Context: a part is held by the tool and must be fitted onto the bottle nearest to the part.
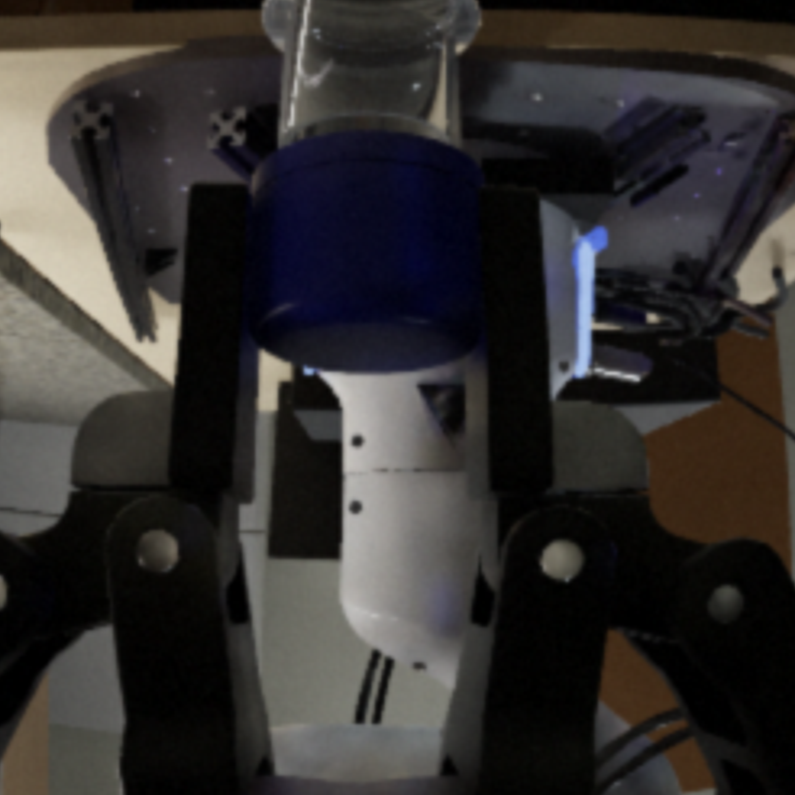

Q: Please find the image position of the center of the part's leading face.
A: (368, 186)

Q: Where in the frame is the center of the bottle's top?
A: (369, 149)

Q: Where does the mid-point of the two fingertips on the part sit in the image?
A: (368, 214)

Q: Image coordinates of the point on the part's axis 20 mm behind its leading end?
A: (367, 333)

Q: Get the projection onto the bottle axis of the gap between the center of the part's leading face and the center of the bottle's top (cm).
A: 0.68 cm

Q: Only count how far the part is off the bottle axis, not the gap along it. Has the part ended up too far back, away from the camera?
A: No

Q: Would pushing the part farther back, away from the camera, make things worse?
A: No

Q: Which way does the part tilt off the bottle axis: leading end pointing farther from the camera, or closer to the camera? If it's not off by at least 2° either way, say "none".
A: Farther
